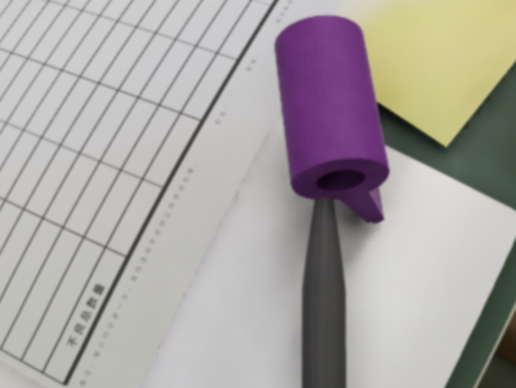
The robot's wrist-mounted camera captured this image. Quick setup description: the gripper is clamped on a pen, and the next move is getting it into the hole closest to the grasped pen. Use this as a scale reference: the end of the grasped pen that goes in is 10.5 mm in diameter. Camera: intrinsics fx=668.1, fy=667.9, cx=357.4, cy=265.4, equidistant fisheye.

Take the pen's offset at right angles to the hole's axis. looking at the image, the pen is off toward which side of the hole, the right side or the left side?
the left side
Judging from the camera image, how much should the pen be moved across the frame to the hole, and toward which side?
5 mm toward the right
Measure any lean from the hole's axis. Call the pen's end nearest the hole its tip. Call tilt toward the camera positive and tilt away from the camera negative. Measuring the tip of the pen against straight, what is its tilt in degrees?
+12°
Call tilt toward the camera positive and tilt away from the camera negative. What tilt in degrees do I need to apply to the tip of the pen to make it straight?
-12°
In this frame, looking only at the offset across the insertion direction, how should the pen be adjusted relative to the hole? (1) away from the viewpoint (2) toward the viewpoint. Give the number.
2
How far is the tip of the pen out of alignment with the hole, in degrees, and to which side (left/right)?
9 degrees, right
